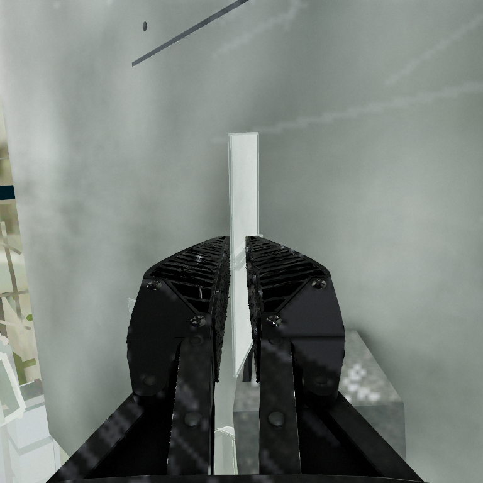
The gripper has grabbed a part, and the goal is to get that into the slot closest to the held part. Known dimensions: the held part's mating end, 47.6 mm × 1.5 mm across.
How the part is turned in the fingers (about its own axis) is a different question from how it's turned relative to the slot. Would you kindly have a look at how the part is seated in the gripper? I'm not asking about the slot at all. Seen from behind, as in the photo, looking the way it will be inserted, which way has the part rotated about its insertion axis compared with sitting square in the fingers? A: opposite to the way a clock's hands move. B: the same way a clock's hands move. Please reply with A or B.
B

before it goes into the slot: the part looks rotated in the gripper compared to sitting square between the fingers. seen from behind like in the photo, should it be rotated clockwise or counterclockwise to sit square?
counterclockwise

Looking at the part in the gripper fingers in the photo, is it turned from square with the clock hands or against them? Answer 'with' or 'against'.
with

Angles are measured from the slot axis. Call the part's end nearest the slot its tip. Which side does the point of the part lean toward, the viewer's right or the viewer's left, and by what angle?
The viewer's left, 3°

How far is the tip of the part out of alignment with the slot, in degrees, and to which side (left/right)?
3 degrees, left

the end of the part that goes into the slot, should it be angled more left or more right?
right

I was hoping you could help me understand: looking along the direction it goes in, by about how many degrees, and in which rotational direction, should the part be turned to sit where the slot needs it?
12° counterclockwise

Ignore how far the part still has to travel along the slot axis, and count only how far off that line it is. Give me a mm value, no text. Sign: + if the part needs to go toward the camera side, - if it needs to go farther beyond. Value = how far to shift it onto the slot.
-5.1

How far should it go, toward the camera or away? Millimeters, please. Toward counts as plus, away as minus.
-5.1 mm

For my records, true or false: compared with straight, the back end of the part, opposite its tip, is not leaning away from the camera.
True

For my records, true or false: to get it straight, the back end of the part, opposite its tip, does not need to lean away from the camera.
False
